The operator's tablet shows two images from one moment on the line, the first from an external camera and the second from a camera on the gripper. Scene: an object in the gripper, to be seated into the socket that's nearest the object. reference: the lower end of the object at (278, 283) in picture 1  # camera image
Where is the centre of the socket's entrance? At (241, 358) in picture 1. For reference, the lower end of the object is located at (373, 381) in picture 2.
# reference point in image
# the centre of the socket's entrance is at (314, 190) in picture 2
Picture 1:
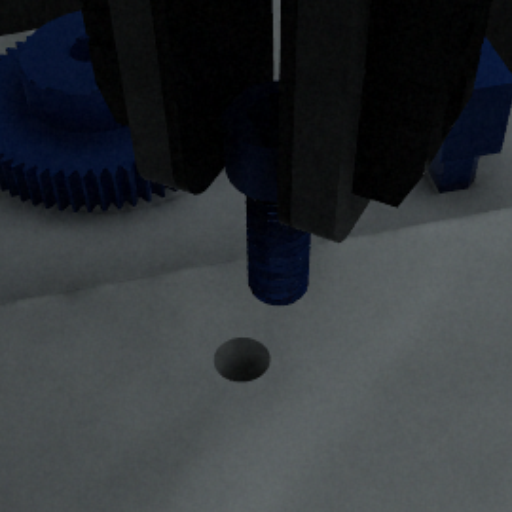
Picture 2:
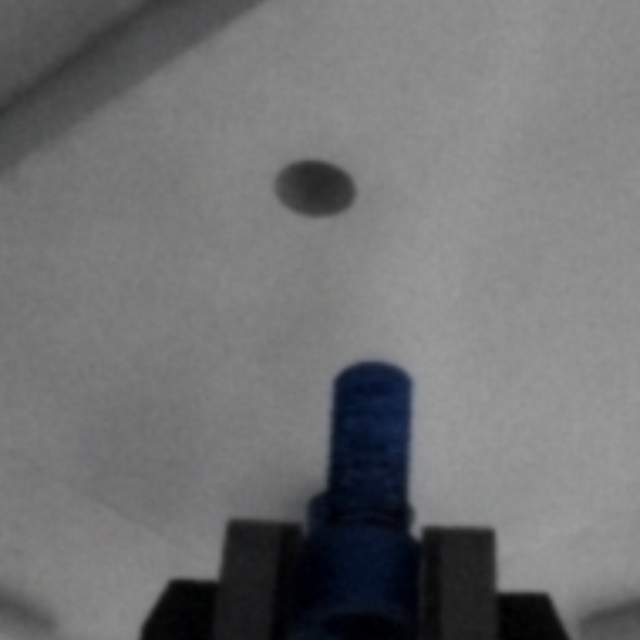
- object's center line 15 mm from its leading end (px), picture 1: (276, 202)
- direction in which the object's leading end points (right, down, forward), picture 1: [0.12, 0.64, 0.75]
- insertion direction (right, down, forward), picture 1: [0.12, 0.65, 0.75]
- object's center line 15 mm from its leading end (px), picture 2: (364, 505)
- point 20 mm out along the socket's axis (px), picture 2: (300, 333)
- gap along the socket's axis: 24 mm
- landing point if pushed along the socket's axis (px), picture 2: (384, 208)
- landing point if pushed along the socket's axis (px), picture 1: (278, 387)
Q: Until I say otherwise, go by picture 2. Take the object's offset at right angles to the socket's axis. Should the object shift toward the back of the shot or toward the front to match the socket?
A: Toward the front
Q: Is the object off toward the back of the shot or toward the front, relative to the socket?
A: Toward the back
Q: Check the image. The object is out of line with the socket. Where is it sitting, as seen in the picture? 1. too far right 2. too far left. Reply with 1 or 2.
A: 1
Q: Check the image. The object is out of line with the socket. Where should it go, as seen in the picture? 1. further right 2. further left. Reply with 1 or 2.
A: 2
